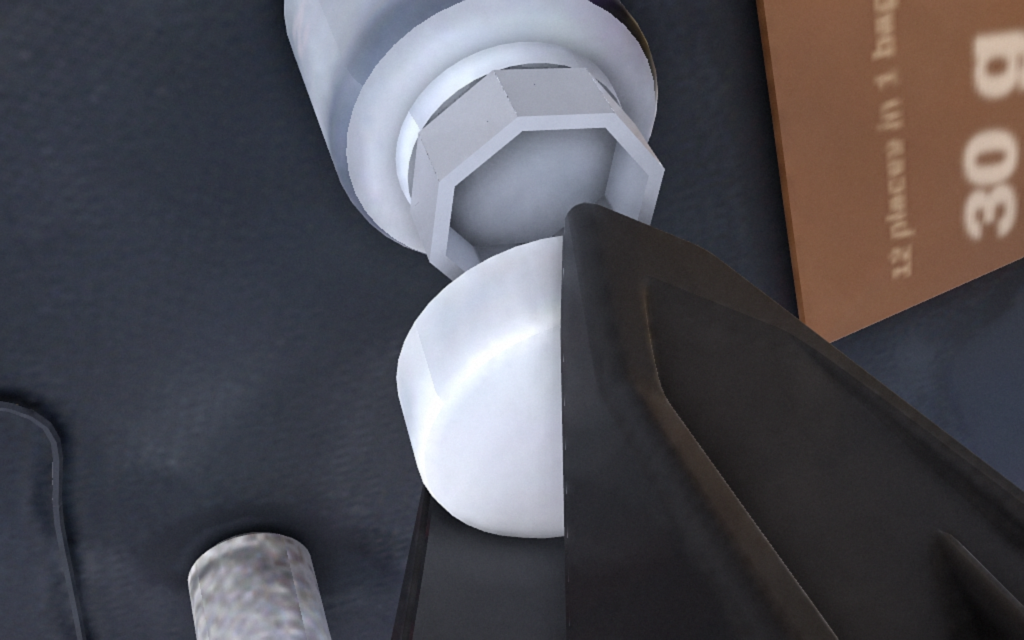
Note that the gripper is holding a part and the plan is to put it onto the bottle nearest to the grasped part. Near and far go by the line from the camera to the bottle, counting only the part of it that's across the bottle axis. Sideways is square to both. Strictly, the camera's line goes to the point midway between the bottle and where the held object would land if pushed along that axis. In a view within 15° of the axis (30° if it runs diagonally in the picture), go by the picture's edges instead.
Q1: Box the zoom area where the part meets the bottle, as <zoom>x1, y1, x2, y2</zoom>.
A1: <zoom>260, 30, 750, 520</zoom>
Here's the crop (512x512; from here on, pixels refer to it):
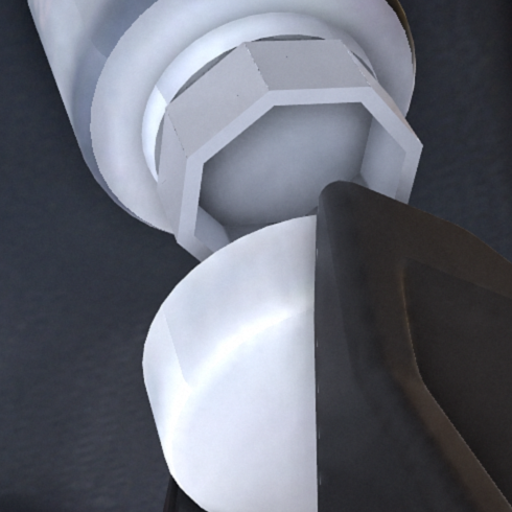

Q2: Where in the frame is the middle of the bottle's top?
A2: (300, 194)

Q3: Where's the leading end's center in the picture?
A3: (300, 329)

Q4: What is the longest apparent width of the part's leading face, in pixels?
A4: 325

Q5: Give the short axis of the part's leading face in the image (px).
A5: 222

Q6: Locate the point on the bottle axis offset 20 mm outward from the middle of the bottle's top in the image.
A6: (384, 358)

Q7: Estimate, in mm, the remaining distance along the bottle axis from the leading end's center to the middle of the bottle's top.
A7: 7.7 mm

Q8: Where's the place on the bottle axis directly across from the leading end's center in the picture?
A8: (329, 252)

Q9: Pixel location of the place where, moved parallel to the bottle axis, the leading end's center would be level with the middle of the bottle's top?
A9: (273, 270)

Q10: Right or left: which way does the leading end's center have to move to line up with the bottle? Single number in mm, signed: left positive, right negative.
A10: -4.9

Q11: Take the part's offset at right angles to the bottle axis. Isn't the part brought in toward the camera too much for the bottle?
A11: No

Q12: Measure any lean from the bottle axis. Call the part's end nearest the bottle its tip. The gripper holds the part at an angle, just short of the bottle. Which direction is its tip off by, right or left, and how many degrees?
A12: Right, 2 degrees

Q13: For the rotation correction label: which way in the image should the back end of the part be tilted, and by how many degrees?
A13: Right, 2°
